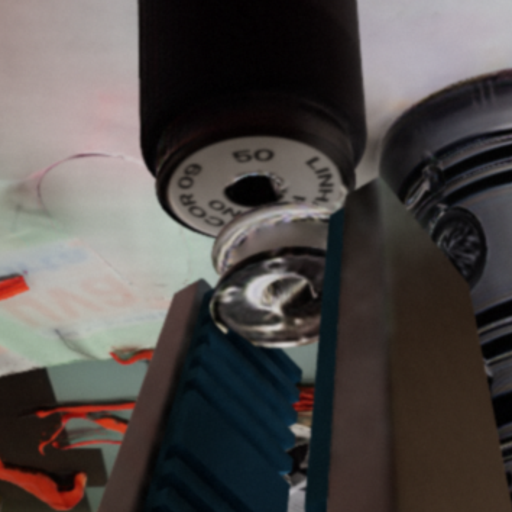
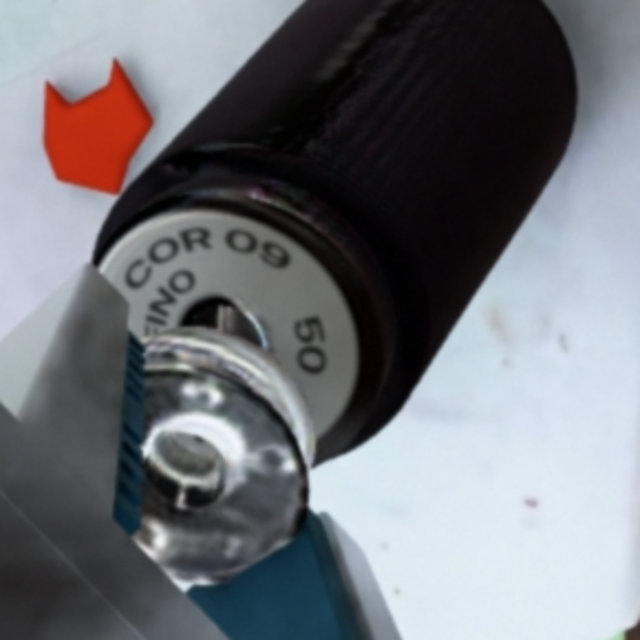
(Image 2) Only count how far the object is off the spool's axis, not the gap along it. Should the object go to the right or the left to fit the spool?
It should go to the left.

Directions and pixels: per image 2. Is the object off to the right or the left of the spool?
It's off to the right.

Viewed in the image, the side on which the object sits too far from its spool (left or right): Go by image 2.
Right

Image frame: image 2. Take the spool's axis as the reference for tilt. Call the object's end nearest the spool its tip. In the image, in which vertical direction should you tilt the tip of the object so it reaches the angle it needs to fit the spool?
Down

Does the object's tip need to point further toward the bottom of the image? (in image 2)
Yes

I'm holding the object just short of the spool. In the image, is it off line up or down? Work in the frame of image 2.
down

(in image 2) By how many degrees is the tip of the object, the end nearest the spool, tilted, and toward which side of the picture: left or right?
8° to the left

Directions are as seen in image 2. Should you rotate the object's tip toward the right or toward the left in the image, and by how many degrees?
Toward the right, 8°
